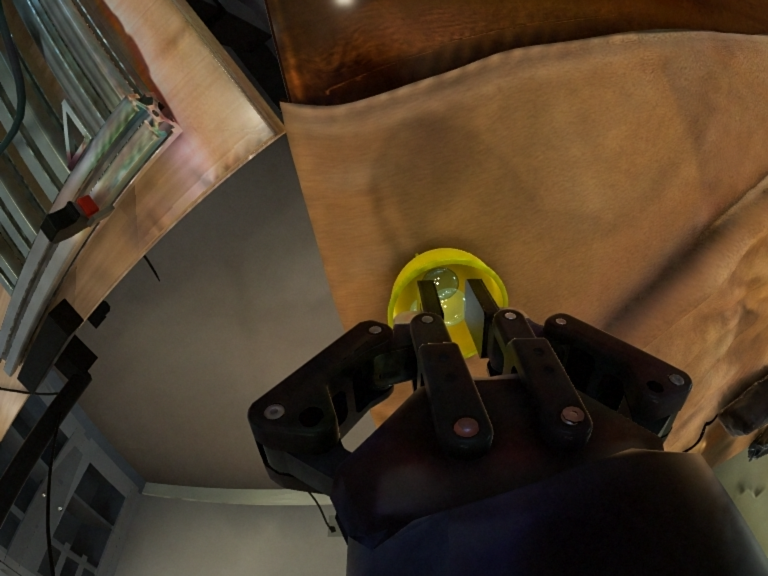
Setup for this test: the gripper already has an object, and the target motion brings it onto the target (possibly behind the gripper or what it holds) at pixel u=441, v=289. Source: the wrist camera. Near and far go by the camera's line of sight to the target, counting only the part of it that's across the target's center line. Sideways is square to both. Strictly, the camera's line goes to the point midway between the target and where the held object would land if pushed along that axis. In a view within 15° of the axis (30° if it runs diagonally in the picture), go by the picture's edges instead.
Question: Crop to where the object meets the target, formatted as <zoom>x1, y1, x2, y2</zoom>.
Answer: <zoom>390, 260, 490, 360</zoom>
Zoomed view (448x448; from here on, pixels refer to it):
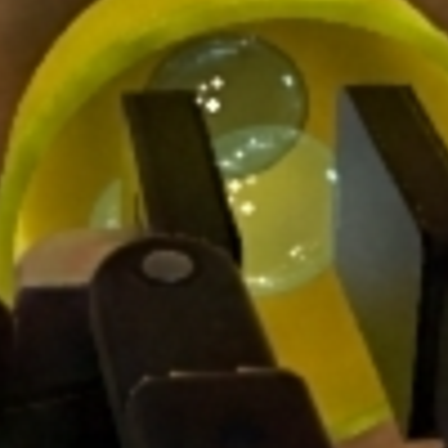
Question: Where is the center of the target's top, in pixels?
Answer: (232, 132)
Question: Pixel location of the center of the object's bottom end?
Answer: (257, 201)
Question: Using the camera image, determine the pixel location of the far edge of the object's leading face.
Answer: (281, 274)
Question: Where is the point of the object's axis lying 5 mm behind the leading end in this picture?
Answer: (265, 223)
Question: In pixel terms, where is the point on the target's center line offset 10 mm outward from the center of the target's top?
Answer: (247, 175)
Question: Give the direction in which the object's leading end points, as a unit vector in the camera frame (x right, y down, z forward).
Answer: [-0.01, -0.43, 0.90]
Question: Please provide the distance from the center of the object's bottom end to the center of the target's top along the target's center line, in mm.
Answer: 15.9 mm
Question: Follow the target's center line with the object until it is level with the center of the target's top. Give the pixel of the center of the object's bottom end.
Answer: (234, 131)
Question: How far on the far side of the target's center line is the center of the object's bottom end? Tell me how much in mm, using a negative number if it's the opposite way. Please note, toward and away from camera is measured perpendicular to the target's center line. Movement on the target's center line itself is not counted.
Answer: -0.1
